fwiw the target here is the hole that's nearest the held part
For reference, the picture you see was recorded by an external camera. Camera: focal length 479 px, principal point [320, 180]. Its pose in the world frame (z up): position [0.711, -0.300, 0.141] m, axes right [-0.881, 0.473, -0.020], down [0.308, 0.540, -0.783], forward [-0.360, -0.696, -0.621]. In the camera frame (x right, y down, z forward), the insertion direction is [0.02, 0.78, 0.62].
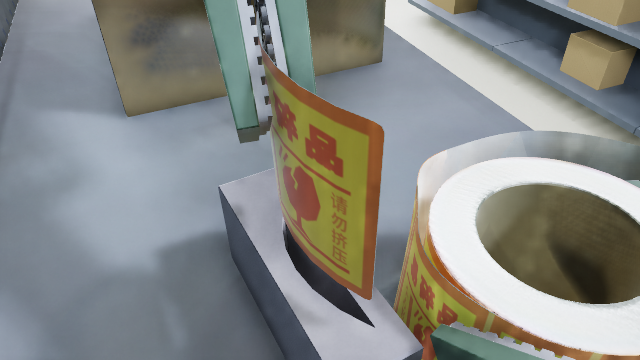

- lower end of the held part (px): [307, 234]
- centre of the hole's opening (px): [309, 263]
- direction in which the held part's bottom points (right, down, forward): [0.03, 0.72, 0.69]
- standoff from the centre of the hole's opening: 12 mm
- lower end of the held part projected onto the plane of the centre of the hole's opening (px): [308, 264]

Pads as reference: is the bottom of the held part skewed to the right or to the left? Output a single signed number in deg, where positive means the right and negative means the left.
0

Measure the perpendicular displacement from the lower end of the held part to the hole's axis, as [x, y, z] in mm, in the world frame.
[-0.6, -0.3, 0.0]

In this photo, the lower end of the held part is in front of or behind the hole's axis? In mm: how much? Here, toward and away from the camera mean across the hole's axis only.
in front, 1 mm

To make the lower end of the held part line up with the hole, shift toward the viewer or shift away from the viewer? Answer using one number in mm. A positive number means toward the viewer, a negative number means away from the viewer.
-1

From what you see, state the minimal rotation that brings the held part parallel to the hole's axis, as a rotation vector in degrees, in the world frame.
[4, -3, 0]

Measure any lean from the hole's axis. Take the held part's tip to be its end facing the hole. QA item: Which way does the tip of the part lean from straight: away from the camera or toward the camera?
The tip leans 5° away from the camera.

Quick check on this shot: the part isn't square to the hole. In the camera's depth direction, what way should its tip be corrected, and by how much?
Toward the camera, 5°

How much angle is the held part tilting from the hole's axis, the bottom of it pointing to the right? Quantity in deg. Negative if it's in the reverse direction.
1

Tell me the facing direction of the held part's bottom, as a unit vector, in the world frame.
[-0.06, -0.07, -1.00]

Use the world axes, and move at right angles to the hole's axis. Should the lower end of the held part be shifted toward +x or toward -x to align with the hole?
-x
